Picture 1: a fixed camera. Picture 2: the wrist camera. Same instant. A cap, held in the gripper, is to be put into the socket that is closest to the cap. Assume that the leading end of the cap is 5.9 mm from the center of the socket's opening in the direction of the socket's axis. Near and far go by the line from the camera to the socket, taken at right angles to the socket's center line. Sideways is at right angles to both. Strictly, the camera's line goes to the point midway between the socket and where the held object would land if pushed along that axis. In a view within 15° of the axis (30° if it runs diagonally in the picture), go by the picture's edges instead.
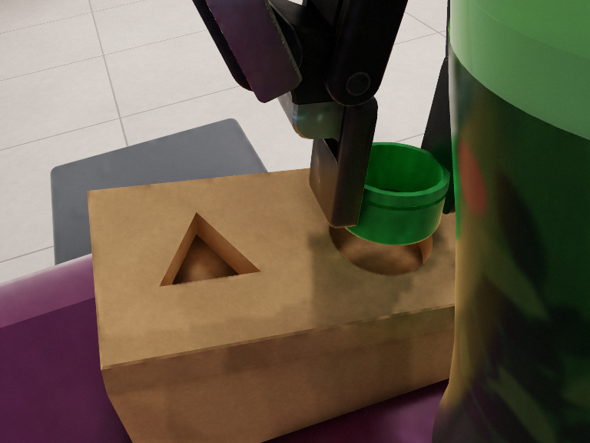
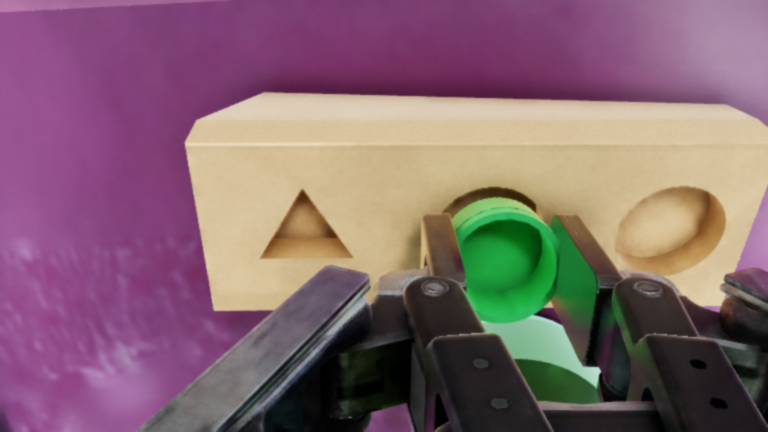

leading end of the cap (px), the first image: (386, 218)
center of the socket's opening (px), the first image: (380, 231)
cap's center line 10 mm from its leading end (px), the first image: (391, 187)
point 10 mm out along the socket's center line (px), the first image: (389, 208)
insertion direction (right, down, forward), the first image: [-0.13, 0.64, 0.76]
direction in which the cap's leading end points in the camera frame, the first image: [-0.04, 0.82, 0.56]
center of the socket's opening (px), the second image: (488, 234)
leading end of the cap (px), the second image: (492, 247)
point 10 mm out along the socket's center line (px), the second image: (494, 256)
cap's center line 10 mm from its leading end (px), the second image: (499, 260)
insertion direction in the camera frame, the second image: [-0.03, -0.55, 0.84]
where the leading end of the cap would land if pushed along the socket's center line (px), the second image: (489, 234)
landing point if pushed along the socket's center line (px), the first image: (381, 231)
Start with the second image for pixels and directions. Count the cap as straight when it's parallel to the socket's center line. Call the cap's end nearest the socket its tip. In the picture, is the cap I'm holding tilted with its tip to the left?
Yes
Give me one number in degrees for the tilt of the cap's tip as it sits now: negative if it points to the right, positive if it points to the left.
+4.4°
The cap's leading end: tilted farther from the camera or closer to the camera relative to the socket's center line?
farther
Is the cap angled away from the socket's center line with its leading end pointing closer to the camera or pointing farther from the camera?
farther
